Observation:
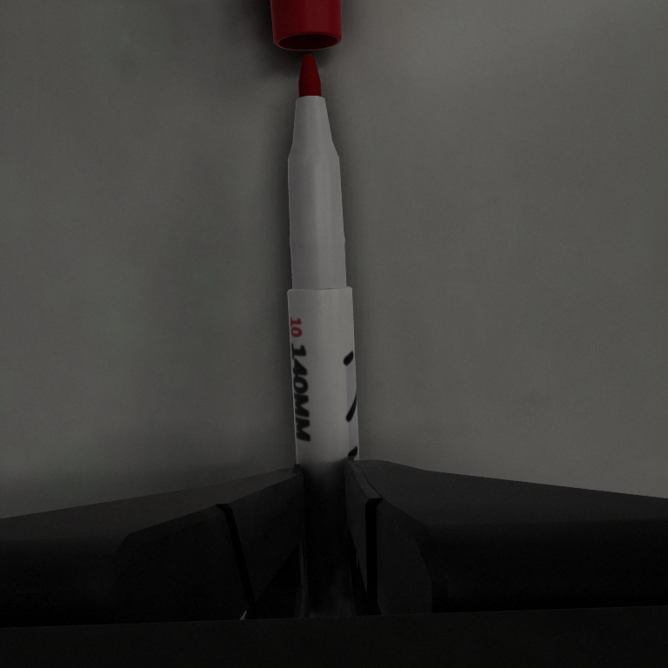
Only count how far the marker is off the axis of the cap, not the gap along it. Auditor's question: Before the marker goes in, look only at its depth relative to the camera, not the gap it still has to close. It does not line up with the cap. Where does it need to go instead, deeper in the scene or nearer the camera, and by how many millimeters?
Deeper in the scene, 5.6 mm
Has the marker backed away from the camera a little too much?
No
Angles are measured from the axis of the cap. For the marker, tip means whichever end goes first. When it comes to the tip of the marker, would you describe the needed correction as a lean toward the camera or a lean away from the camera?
Toward
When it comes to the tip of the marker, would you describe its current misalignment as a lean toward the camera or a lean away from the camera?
Away
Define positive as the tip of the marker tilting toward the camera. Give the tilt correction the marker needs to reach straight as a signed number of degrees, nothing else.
7
